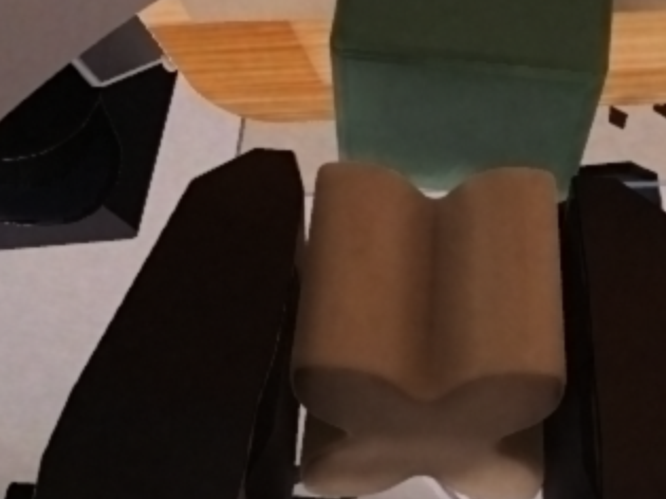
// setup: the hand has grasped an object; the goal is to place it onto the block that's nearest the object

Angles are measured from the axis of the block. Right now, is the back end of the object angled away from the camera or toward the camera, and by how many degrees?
Toward the camera, 14 degrees

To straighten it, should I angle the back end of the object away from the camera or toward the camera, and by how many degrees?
Away from the camera, 14 degrees

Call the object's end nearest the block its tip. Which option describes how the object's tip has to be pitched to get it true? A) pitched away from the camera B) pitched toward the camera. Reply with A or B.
B

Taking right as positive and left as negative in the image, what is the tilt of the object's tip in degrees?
-3°

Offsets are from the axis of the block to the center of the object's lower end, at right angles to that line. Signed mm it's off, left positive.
2 mm

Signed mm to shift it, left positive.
-2 mm

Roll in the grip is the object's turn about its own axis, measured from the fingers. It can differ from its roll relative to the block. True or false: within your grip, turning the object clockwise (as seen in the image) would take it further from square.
False

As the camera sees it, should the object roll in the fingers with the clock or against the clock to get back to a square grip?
with the clock

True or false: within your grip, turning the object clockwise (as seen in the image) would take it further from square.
False
